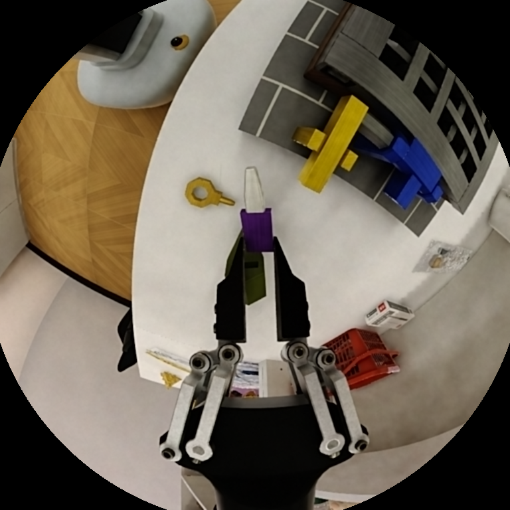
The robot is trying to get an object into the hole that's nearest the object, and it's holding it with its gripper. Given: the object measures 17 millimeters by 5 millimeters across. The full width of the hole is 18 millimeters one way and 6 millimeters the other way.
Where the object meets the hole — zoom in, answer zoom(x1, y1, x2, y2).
zoom(160, 150, 340, 330)
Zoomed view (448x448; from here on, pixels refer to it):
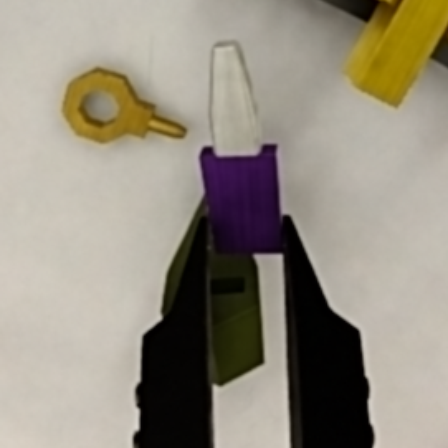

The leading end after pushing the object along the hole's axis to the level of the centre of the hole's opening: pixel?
(252, 282)

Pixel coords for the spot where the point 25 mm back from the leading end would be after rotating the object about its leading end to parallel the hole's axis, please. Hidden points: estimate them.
(241, 160)

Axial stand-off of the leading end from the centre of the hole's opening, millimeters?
11.6 mm

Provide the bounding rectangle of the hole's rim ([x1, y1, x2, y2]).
[176, 277, 244, 296]

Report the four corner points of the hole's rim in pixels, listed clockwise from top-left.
(178, 281), (243, 277), (244, 292), (176, 296)

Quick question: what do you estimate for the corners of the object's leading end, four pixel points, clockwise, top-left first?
(218, 241), (284, 242), (283, 255), (215, 254)

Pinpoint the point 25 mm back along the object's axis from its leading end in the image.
(239, 161)

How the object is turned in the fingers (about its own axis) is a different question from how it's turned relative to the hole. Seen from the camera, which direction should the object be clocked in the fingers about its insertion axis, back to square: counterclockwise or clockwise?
counterclockwise

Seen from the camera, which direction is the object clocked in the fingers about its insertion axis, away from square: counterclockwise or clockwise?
clockwise

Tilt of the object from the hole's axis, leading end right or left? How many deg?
1° right

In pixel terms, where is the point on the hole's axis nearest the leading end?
(205, 253)

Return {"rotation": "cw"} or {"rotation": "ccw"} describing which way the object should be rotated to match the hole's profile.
{"rotation": "ccw"}

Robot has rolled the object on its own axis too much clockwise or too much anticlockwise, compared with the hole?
clockwise

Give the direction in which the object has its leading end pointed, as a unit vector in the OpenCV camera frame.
[0.11, 0.75, 0.66]

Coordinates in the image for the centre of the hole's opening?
(210, 286)

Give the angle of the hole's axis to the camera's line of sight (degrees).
47
